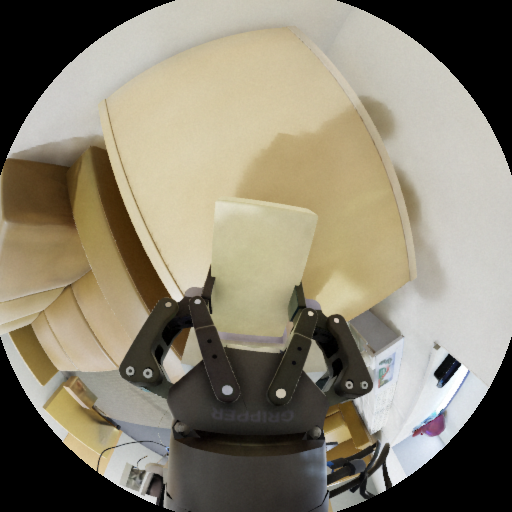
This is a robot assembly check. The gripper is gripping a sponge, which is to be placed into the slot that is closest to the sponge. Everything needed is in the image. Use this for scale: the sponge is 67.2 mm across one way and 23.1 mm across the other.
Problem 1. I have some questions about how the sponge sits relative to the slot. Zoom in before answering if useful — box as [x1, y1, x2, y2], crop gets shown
[120, 180, 350, 410]
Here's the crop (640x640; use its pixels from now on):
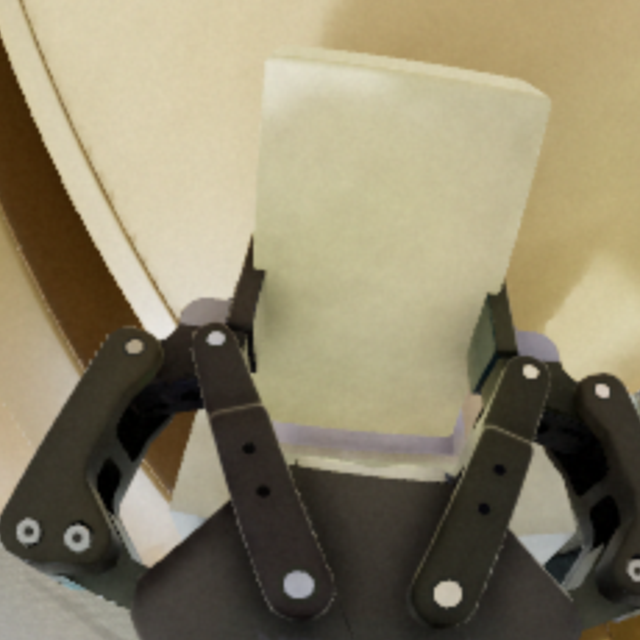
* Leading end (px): [353, 408]
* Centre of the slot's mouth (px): [364, 418]
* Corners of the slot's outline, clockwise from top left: [268, 378], [459, 394], [468, 455], [255, 439]
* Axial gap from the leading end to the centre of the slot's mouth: 5.5 mm
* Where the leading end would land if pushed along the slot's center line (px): [351, 417]
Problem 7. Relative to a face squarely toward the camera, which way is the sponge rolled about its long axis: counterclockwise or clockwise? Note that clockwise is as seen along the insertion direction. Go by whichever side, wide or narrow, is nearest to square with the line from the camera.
Counterclockwise
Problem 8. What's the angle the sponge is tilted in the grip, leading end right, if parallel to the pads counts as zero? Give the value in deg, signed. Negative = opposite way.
0
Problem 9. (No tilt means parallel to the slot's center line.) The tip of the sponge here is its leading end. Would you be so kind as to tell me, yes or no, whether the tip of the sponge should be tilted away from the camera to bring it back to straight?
Yes
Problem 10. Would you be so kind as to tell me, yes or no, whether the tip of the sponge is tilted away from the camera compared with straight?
No
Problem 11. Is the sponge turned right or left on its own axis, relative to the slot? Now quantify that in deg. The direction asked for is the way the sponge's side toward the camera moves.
0°
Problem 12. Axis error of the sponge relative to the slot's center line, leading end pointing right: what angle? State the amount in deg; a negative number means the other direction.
-1
